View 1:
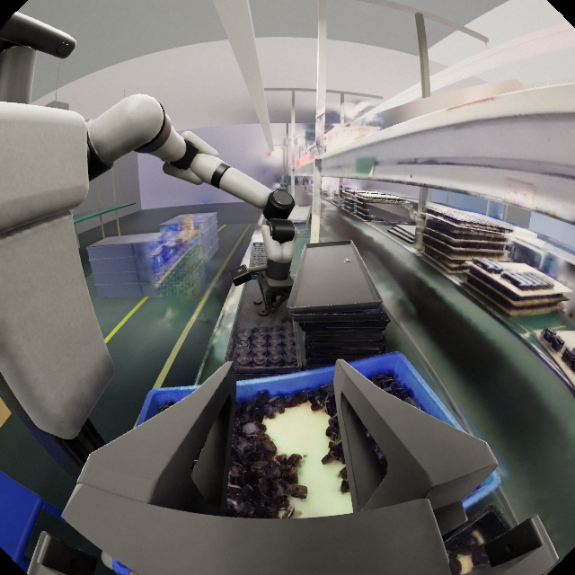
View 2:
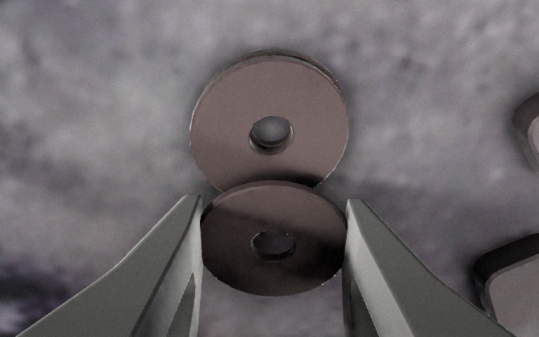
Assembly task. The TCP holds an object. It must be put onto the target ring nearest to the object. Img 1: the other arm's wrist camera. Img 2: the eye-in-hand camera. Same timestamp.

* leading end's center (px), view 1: (270, 308)
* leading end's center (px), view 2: (273, 238)
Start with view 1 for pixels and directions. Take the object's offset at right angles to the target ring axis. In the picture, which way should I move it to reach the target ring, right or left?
left
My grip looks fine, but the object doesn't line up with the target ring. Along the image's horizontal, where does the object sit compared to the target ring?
To the right of it.
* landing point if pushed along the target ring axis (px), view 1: (270, 310)
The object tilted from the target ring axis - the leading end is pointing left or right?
left
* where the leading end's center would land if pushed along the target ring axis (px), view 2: (269, 224)
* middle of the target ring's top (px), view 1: (263, 311)
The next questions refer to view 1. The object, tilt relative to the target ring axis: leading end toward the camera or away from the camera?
away
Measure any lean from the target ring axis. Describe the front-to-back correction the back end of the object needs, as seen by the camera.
Leaning away from the camera
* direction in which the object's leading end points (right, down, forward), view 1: [-0.21, 0.85, 0.49]
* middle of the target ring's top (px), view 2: (271, 136)
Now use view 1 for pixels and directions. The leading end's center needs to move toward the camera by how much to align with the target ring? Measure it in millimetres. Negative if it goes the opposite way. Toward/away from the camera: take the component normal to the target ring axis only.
5.6
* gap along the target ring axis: 4.6 mm
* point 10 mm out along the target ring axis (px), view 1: (263, 308)
